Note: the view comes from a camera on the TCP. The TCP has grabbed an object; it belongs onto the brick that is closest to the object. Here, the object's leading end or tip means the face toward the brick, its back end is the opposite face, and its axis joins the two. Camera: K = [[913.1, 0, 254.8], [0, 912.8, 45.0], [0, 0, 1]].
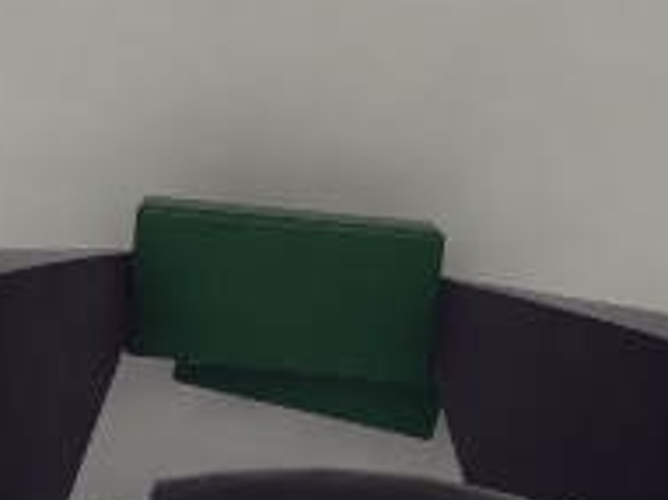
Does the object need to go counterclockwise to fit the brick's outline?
No
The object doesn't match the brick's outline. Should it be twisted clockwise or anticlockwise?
clockwise
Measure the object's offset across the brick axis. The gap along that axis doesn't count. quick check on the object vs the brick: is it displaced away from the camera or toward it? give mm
toward the camera, 15.7 mm
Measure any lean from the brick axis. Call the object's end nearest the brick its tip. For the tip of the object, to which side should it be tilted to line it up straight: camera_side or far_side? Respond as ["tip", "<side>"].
["tip", "camera_side"]
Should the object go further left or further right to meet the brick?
right
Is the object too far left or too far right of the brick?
left
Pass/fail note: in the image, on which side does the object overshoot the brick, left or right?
Left
